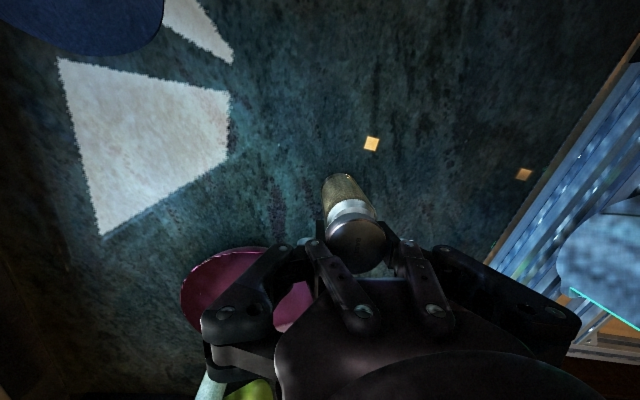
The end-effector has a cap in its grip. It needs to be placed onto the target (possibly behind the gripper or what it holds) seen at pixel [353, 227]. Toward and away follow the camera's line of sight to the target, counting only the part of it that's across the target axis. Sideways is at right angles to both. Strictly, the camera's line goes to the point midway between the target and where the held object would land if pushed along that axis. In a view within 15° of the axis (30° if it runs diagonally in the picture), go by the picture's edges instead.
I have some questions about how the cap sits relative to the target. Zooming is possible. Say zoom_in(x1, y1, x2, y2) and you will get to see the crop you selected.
zoom_in(270, 180, 370, 280)
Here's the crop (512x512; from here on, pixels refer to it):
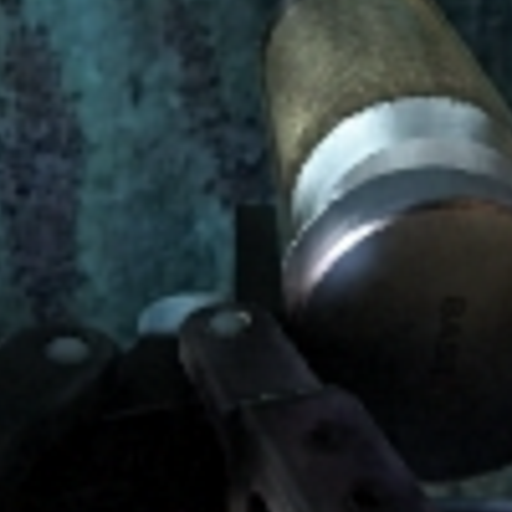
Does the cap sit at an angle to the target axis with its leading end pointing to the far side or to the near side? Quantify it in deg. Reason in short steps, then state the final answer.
Leading end at (421, 304)
10 mm back along its center line: (437, 338)
If it were straight, that would be at (435, 345)
The difference has a component of 5.8 px to the near side
At about 5.77 px/mm, that's 5.8 / 5.77 = 1.0 mm
Its back end leans asin(1.0 / 10) = 6° that way, so its leading end points to the far side
=> Far side, 6°
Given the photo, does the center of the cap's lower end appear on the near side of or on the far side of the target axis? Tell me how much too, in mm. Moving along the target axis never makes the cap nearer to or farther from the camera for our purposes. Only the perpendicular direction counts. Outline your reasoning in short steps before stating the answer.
Leading end at (421, 304), target at (428, 245)
Gap along the axis ≈ 8.5 mm
Pushed straight on, it lands at (410, 272)
Its miss has a component of 20.0 px to the far side
Scale that way ≈ 5.4 px/mm
Offset = 20.0 / 5.4 = 3.7 mm
=> Far side, 3.7 mm
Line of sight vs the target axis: 34°
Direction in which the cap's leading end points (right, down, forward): [-0.07, -0.30, 0.95]
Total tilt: 7°
